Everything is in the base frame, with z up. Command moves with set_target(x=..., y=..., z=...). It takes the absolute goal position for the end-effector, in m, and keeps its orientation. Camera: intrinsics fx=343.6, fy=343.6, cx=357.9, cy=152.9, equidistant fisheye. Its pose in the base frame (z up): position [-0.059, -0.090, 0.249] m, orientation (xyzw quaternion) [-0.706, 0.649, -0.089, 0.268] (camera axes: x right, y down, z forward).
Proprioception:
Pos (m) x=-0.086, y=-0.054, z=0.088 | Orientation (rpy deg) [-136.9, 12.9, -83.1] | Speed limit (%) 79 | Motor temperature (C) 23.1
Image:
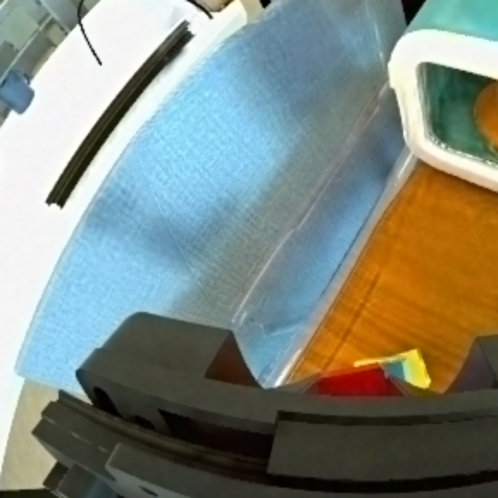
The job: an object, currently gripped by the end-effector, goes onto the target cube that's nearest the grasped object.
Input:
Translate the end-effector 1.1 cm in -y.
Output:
set_target(x=-0.086, y=-0.065, z=0.088)
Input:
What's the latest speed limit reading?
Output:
79%
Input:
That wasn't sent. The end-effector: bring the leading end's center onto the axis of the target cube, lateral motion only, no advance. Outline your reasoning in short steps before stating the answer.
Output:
Now at x=-0.086, y=-0.054, z=0.088
Move by x=0.001, y=-0.009, z=0.000
x: -0.086 + 0.001 = -0.085
y: -0.054 - 0.009 = -0.063
z: 0.088 + 0.000 = 0.088
Final answer: set_target(x=-0.085, y=-0.063, z=0.088)
